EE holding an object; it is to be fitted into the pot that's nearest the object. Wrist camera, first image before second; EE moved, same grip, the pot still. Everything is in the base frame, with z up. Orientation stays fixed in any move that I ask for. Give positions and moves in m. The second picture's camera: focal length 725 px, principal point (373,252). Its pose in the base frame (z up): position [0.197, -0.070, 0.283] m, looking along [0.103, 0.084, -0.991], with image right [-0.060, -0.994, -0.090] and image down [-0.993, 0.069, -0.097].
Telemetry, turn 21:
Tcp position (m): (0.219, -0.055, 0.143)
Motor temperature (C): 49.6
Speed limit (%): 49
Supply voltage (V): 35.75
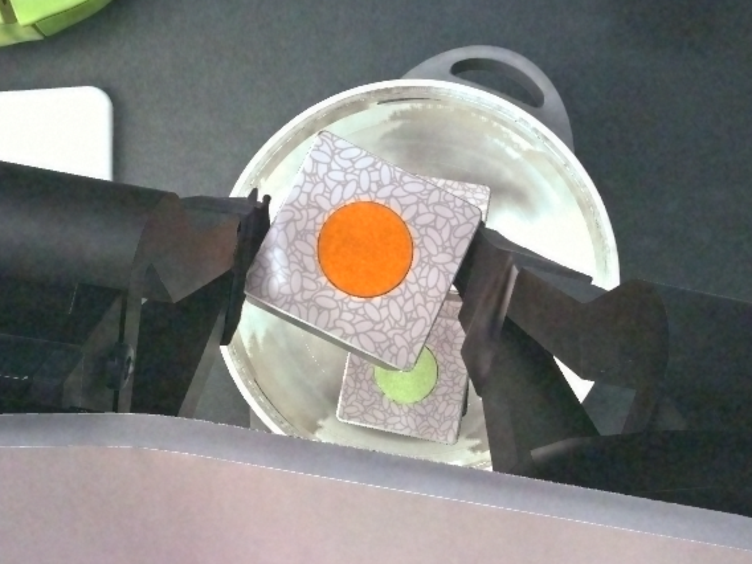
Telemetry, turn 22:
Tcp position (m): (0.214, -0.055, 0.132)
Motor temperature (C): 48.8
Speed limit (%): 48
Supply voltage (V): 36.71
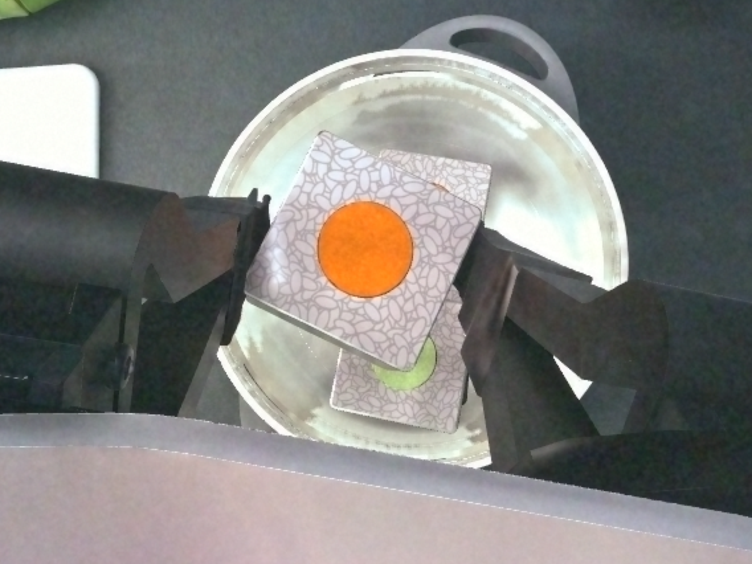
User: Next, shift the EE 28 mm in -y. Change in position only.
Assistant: (0.000, -0.028, 0.000)
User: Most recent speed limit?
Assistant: 48%
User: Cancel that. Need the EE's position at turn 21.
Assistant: (0.219, -0.055, 0.143)
